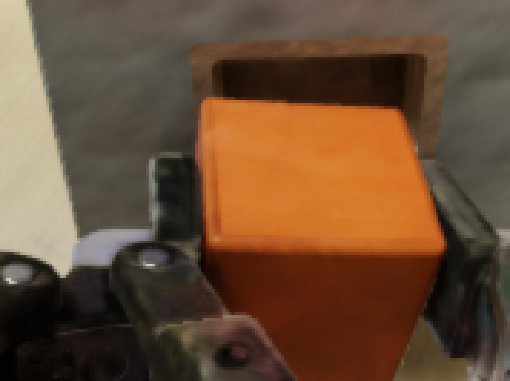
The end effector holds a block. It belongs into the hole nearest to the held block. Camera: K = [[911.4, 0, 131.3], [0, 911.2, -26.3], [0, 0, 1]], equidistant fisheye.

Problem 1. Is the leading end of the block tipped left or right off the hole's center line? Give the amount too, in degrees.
Left, 5°
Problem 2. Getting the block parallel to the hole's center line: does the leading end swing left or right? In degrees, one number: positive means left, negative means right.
-5
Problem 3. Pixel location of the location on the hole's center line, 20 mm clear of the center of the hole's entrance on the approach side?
[322, 208]
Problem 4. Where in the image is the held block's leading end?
[288, 178]
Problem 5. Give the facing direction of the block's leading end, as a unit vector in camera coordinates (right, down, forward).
[0.04, -0.48, 0.88]
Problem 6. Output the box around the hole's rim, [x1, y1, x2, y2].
[211, 52, 427, 211]
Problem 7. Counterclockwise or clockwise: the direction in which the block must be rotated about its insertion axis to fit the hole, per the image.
counterclockwise
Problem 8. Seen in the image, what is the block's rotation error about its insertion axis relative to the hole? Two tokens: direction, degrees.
clockwise 10
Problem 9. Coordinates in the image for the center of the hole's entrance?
[318, 139]
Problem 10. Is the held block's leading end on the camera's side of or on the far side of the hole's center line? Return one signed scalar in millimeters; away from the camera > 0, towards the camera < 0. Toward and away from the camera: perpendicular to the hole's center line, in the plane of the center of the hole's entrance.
0.0
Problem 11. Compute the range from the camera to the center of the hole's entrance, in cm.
19.3 cm
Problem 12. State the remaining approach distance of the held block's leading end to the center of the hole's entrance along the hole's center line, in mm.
11.2 mm
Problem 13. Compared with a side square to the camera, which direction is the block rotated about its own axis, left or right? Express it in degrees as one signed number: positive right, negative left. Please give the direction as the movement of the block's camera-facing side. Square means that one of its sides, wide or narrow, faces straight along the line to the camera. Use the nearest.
15
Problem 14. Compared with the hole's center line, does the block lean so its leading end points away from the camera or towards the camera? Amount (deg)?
Away, 3°
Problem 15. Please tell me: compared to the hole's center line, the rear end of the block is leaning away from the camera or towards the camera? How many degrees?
Towards, 3°
